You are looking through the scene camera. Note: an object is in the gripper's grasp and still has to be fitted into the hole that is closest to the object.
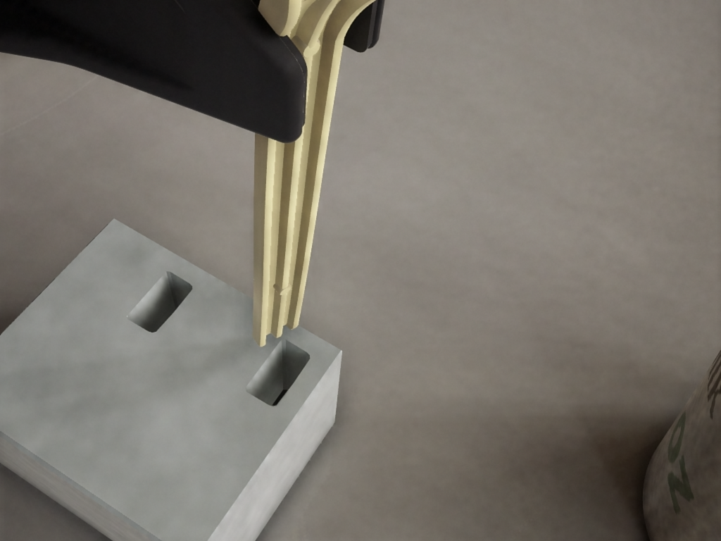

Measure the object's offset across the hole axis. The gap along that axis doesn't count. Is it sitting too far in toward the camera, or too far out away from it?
Too far out away from it
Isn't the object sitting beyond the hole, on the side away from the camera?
Yes
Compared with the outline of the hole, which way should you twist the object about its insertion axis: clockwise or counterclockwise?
Twist it counterclockwise.
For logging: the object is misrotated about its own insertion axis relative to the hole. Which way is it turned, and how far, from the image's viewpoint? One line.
clockwise 24 degrees
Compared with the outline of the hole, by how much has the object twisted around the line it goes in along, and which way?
Clockwise, 24°.
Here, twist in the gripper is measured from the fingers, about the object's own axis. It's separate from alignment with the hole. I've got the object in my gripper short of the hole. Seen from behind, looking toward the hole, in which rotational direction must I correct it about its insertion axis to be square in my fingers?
Counter-clockwise
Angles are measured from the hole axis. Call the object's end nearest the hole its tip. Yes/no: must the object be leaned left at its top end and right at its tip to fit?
yes
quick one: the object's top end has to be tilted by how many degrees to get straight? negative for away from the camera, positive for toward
-5°
